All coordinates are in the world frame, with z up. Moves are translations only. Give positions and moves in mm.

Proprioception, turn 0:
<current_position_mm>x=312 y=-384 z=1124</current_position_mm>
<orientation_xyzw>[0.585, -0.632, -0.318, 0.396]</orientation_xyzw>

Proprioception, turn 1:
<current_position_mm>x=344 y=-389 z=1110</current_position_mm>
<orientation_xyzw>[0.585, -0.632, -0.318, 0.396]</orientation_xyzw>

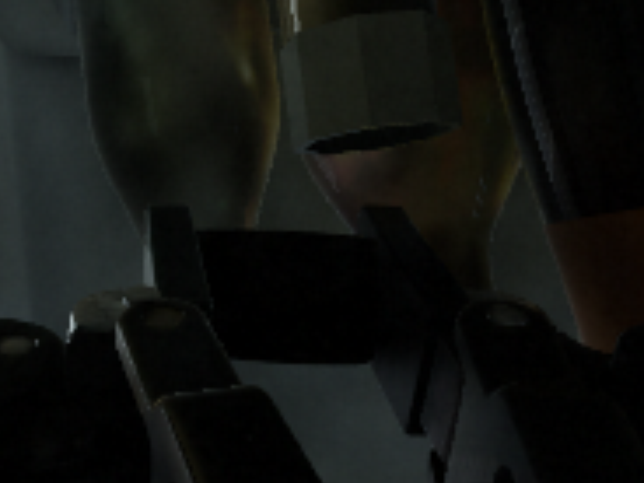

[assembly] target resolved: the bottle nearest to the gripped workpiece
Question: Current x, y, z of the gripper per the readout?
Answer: x=344 y=-389 z=1110
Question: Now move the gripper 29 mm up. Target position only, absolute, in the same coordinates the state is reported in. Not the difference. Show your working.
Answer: Now at x=344 y=-389 z=1110
Move by x=0 y=0 z=29
x: 344 + 0 = 344
y: -389 + 0 = -389
z: 1110 + 29 = 1139
=> x=344 y=-389 z=1139
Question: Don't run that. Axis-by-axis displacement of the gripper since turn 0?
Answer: x=32 y=-5 z=-14
